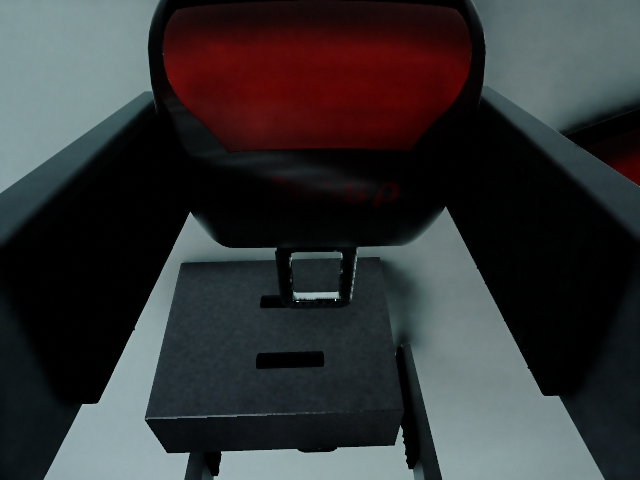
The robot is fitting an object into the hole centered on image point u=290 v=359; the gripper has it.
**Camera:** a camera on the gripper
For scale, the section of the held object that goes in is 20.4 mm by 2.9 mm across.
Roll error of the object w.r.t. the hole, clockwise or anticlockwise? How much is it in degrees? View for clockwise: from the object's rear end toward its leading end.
0 degrees
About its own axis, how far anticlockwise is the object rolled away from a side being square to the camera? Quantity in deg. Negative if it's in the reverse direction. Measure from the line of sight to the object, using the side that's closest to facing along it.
1
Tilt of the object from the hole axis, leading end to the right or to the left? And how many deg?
1 degree left
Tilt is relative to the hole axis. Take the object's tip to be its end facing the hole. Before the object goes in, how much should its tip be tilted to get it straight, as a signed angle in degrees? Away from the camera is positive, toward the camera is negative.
-7°
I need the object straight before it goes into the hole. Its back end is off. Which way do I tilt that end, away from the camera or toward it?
Away from the camera.
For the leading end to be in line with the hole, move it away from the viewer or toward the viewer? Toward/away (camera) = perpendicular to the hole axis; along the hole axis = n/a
away
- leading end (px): (316, 305)
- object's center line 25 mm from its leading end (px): (316, 255)
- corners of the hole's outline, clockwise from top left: (256, 353), (323, 351), (324, 366), (255, 368)
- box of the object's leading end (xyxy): [285, 300, 347, 309]
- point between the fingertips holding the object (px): (317, 150)
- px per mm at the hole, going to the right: 2.9
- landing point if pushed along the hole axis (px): (317, 360)
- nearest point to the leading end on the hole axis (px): (283, 304)
